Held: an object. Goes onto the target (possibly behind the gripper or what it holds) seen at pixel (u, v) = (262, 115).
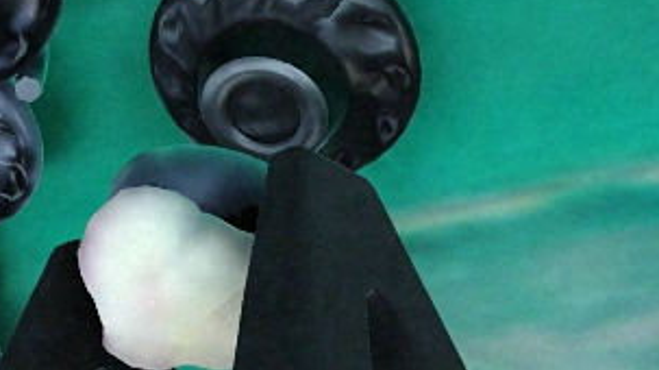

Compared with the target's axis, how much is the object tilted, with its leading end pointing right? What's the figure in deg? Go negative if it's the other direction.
-7
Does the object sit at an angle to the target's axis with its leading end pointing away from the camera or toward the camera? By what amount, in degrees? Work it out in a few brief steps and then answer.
Leading end at [213, 213]
10 mm back along its center line: [197, 286]
If it were straight, that would be at [190, 272]
The difference has a component of 12.7 px away from the camera
At about 6.32 px/mm, that's 12.7 / 6.32 = 2.0 mm
Its tail end leans asin(2.0 / 10) = 12° that way, so its leading end points toward the camera
Answer: toward, 12°
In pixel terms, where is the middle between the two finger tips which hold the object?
[200, 210]
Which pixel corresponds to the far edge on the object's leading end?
[190, 266]
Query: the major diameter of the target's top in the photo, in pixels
135 px
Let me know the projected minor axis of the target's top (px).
107 px
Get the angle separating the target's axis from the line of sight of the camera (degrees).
37°
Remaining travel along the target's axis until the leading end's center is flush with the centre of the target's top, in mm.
22.9 mm
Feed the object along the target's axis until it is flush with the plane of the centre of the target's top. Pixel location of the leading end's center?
[255, 106]
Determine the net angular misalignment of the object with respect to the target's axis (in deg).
14°
